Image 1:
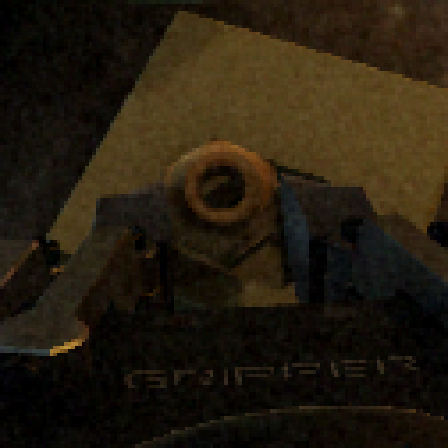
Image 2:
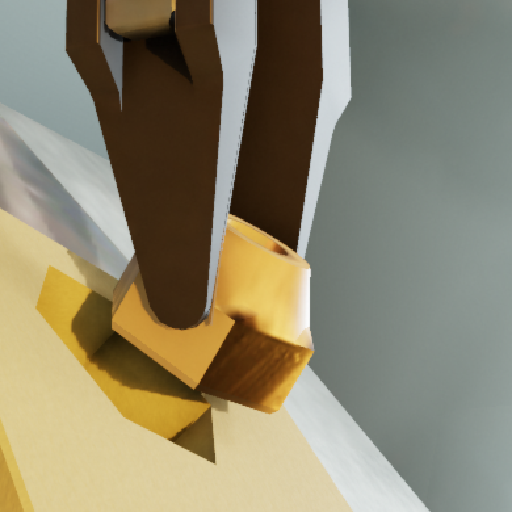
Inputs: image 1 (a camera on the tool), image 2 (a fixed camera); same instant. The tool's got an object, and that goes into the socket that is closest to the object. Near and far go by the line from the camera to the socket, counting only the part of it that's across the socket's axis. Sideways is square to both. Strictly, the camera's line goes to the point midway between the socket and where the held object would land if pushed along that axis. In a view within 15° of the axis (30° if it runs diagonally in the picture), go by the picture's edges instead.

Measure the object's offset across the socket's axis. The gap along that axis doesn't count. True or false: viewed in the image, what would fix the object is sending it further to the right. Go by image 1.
True
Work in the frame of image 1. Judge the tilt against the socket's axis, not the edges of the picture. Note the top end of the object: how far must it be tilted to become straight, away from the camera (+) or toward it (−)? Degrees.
12.9°
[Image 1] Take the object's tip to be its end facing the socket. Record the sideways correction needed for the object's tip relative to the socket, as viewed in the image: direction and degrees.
Right, 3.8°
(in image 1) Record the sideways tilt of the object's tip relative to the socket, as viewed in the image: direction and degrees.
Left, 3.8°
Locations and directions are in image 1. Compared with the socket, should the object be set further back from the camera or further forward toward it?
Further forward
